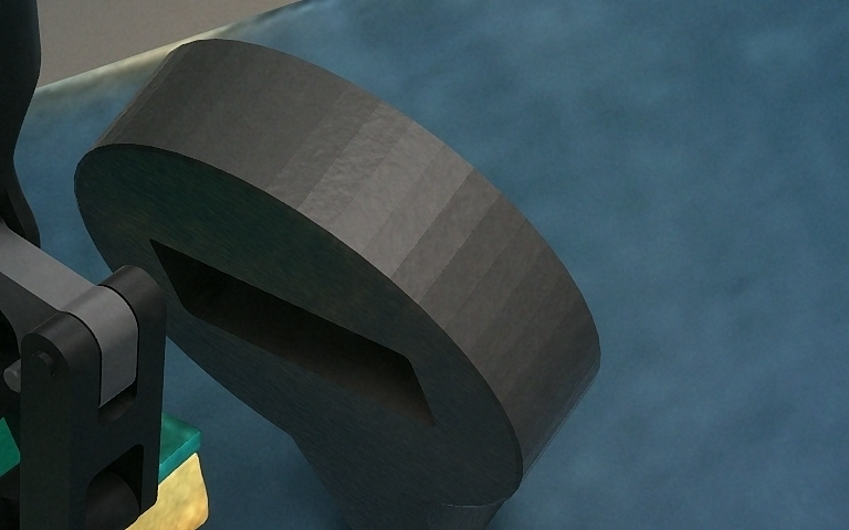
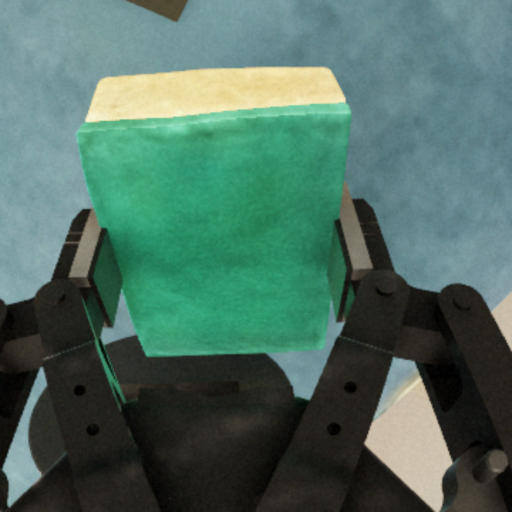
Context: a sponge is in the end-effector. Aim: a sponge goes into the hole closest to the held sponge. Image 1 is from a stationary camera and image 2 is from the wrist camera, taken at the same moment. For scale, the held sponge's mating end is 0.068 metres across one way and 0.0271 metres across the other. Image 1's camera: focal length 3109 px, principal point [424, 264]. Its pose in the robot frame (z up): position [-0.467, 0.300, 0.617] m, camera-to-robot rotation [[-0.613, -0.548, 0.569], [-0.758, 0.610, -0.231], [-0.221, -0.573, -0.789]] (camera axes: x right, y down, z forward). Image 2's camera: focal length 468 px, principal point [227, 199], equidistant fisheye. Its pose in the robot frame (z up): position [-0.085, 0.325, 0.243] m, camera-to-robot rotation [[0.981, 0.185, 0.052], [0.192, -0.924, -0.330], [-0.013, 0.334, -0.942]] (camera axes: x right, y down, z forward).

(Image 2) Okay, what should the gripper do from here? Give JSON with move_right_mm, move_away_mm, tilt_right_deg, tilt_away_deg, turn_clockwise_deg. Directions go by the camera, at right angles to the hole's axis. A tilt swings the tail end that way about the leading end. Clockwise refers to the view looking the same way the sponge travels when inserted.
{"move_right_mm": -35.2, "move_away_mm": -2.5, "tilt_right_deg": 2, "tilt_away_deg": 20, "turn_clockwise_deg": -1}
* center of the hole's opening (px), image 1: [292, 333]
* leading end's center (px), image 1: [90, 411]
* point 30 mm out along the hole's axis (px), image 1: [208, 442]
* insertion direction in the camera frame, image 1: [0.56, -0.74, 0.38]
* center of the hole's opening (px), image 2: [157, 405]
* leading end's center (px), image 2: [233, 328]
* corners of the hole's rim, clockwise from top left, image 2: [88, 384], [240, 380], [241, 427], [72, 427]
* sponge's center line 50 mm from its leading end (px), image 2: [223, 237]
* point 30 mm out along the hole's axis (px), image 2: [144, 350]
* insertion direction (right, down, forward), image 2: [0.09, 0.94, 0.33]
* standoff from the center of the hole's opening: 32.3 mm
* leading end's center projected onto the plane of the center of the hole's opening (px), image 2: [239, 388]
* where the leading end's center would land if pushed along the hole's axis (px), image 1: [179, 298]
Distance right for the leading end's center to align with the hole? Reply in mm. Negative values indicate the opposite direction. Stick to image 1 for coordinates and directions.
+23.6
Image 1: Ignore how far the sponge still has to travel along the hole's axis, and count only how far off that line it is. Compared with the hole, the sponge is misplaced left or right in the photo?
Left
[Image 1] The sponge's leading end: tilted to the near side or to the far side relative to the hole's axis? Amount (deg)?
far side, 16.6 degrees
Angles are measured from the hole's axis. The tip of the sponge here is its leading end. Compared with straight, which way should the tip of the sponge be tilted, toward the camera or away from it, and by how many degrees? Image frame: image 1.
Toward the camera, 16.6°
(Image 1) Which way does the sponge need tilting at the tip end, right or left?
Left
